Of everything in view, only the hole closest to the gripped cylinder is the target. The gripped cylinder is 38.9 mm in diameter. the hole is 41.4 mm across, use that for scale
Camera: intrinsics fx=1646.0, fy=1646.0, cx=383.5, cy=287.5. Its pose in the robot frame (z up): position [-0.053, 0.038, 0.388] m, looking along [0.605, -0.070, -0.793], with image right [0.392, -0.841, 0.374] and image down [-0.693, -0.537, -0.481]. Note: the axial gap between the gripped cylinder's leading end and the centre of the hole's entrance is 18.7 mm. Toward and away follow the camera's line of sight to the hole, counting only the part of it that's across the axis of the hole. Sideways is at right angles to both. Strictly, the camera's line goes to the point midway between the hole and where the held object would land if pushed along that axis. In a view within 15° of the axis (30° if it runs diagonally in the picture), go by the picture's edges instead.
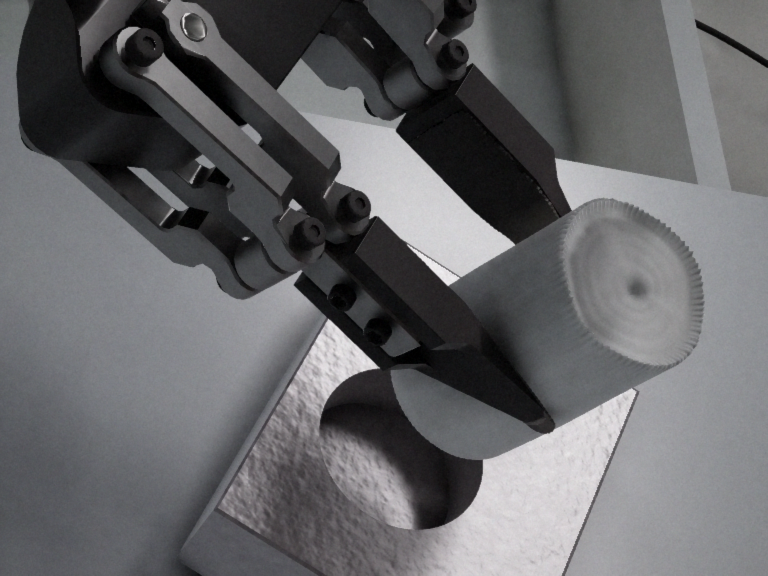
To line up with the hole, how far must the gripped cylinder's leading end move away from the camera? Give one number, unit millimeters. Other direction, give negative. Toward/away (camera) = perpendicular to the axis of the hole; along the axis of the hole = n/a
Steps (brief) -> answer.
Bottom at (456, 381), hole at (402, 446)
Gap along the axis ≈ 18.7 mm
Pushed straight in, it lands at (423, 416)
Its miss has a component of 36.8 px away from the camera
Scale that way ≈ 3.53 px/mm
Offset = 36.8 / 3.53 = 10.4 mm
Answer: -10.4
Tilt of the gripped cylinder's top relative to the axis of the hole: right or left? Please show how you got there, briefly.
Bottom at (456, 381)
50 mm back along its center line: (595, 303)
If it were straight, that would be at (556, 274)
The difference has a component of 48.2 px right
At about 4.93 px/mm, that's 48.2 / 4.93 = 9.8 mm
Its top leans asin(9.8 / 50) = 11° that way, so its bottom points left
Answer: right
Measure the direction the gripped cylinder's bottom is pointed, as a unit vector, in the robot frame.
[0.00, 0.20, -0.98]
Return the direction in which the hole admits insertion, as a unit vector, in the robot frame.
[0.00, 0.00, -1.00]
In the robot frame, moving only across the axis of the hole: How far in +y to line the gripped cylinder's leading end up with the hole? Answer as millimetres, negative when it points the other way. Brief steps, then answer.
Move right ≈ 1.3 mm, along [-0.23, -0.97, 0.00]
Move away from the camera ≈ -10.4 mm, along [0.97, -0.23, 0.00]
y: 1.3 × -0.97 + -10.4 × -0.23 = 1.1 mm
Answer: +1.1
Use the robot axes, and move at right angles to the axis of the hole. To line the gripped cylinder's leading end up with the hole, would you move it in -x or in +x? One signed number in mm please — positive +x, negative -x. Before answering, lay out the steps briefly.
Move right ≈ 1.3 mm, along [-0.23, -0.97, 0.00]
Move away from the camera ≈ -10.4 mm, along [0.97, -0.23, 0.00]
x: 1.3 × -0.23 + -10.4 × 0.97 = -10.4 mm
Answer: -10.4
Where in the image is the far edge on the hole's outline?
(451, 394)
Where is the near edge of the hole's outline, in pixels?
(350, 502)
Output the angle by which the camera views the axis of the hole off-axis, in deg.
34 deg
